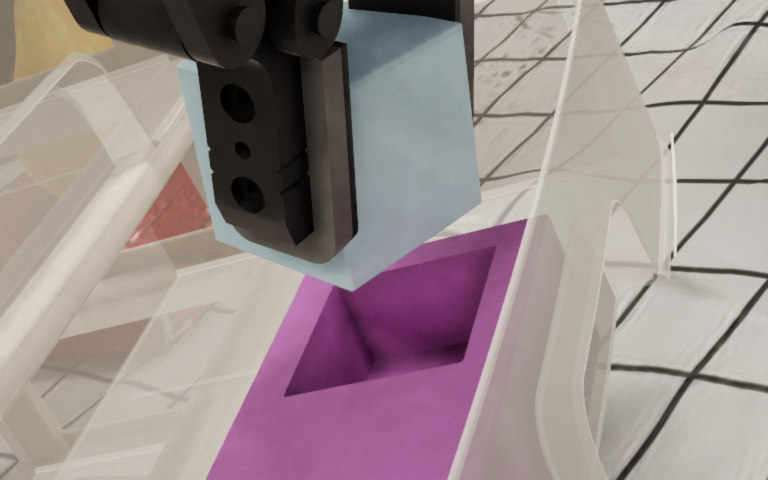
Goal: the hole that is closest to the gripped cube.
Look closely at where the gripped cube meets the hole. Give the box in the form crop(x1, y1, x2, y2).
crop(160, 10, 630, 480)
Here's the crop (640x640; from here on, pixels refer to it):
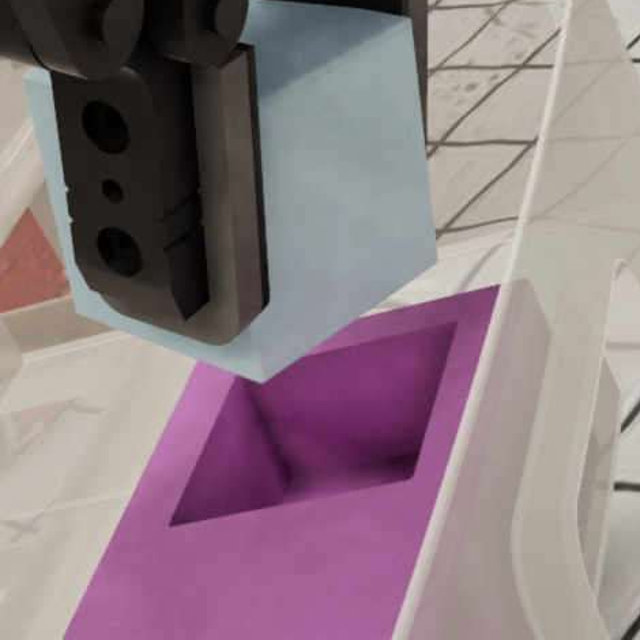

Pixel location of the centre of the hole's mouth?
(317, 420)

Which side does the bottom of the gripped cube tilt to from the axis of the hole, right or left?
left

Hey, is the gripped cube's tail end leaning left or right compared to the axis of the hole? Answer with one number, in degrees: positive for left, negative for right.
-15

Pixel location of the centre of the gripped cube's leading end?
(257, 289)

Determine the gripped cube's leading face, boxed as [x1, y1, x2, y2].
[74, 207, 440, 386]

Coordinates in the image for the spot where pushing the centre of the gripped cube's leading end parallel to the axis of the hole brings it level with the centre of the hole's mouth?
(324, 422)

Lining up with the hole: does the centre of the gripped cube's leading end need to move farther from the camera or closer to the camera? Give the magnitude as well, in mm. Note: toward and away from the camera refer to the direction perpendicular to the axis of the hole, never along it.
farther, 1.5 mm

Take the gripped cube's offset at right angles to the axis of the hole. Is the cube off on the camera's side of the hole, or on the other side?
the camera's side

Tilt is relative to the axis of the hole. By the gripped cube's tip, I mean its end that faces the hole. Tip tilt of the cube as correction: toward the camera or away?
As correction, the tip should be tilted 5° toward the camera.

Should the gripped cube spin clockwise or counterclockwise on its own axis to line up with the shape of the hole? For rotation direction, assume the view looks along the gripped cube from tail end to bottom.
counterclockwise

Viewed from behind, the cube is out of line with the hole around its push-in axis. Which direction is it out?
Clockwise

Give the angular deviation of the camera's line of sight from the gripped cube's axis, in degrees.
61 degrees

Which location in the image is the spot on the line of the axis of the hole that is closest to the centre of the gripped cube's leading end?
(249, 287)

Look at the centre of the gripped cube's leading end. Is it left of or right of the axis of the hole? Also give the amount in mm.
right, 0.8 mm

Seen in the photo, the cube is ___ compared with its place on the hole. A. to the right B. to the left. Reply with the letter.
A

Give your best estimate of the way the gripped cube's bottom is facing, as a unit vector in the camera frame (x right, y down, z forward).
[0.13, 0.86, 0.49]

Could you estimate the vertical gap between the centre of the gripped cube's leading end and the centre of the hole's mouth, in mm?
23.0 mm
